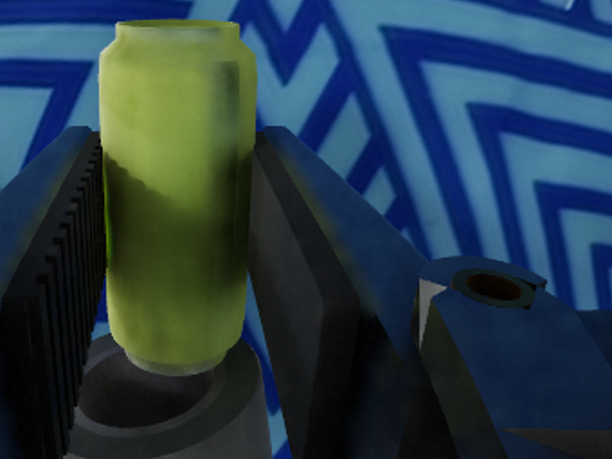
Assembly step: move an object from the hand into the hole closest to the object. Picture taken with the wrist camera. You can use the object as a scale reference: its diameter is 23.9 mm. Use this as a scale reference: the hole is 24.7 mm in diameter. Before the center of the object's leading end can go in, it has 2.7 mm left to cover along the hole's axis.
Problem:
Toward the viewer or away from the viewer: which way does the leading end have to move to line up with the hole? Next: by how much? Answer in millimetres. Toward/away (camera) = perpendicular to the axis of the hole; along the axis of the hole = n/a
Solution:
toward, 4.6 mm
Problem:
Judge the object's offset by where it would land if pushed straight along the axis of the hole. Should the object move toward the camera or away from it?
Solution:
toward
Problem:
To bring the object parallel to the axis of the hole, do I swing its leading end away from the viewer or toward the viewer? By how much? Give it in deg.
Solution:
toward, 1.4 degrees
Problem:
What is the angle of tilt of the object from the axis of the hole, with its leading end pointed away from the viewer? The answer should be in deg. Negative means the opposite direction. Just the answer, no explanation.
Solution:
+1.4
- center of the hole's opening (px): (144, 381)
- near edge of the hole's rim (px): (152, 425)
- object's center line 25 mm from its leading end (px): (177, 216)
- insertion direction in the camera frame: [0.20, 0.87, 0.45]
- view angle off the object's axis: 57.3 degrees
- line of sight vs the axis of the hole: 55.2 degrees
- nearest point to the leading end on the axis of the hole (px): (141, 369)
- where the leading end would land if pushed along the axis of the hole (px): (178, 358)
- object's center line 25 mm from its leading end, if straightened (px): (147, 219)
